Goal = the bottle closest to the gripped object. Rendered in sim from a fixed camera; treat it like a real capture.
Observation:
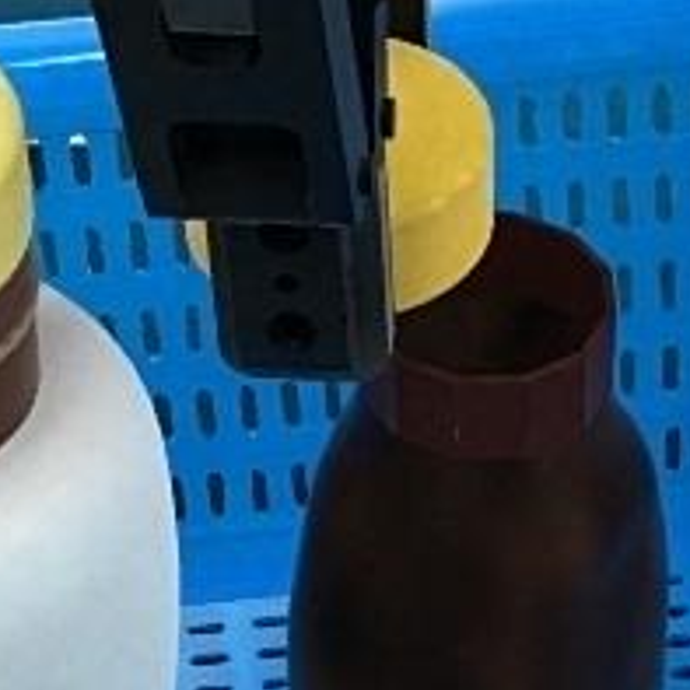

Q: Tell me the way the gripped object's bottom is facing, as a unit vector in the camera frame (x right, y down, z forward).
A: [0.02, 0.70, 0.72]
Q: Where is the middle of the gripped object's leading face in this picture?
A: (339, 219)
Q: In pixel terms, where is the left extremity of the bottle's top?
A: (353, 294)
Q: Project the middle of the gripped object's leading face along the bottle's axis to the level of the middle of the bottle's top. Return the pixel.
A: (340, 261)
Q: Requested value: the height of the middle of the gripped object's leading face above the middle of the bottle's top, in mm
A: 7 mm
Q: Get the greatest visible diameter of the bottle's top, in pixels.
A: 262 px
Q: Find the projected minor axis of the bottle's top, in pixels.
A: 173 px
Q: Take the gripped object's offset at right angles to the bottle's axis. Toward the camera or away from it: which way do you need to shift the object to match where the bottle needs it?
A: Toward
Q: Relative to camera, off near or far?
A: Far
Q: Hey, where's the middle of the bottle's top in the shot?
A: (486, 294)
